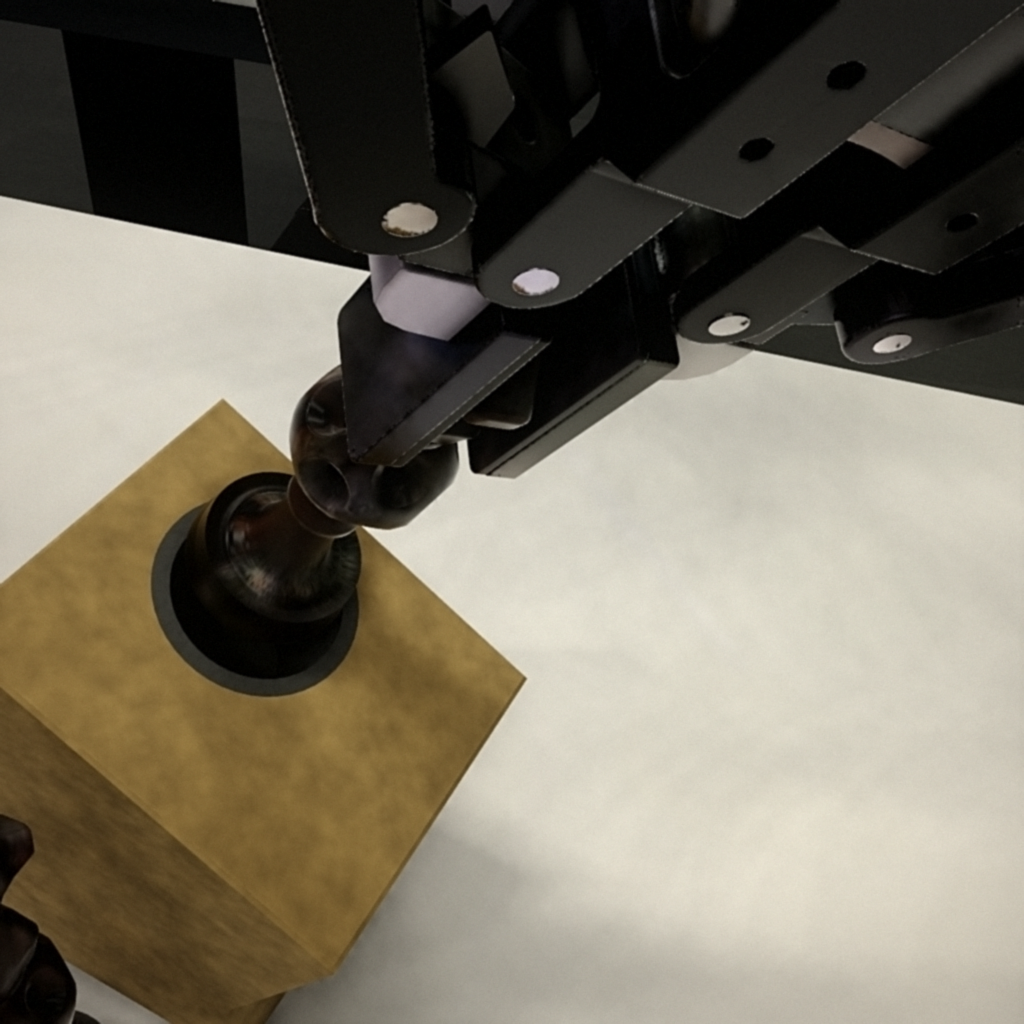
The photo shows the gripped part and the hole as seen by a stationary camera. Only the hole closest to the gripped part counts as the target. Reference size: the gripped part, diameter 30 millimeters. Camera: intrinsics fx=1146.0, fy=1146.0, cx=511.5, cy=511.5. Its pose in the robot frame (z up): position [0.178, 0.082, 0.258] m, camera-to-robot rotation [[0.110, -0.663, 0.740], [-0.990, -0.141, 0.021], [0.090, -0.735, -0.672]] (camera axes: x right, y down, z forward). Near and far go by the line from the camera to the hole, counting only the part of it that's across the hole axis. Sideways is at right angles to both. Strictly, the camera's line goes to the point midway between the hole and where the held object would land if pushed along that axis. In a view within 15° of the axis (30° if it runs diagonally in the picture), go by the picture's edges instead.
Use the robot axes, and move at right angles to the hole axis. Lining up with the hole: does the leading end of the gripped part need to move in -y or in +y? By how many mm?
-y, 0.2 mm
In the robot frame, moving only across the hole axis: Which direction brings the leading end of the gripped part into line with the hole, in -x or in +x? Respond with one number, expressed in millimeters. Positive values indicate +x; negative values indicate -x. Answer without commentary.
-5.1
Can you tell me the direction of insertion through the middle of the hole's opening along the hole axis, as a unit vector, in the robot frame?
[0.20, 0.46, -0.86]
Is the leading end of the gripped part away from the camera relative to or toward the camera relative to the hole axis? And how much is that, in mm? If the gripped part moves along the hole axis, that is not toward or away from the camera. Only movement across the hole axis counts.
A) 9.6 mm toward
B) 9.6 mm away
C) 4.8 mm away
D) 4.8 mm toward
C
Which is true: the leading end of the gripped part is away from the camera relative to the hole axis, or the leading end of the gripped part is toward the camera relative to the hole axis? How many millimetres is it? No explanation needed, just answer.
Away, 4.8 mm
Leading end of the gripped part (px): (267, 565)
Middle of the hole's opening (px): (259, 593)
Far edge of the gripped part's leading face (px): (314, 514)
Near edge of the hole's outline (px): (204, 654)
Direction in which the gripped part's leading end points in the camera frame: [-0.52, 0.43, 0.73]
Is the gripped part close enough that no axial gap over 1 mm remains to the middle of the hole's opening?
Yes
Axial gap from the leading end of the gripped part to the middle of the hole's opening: 0.6 mm
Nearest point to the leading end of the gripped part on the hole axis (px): (261, 591)
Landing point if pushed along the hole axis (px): (265, 567)
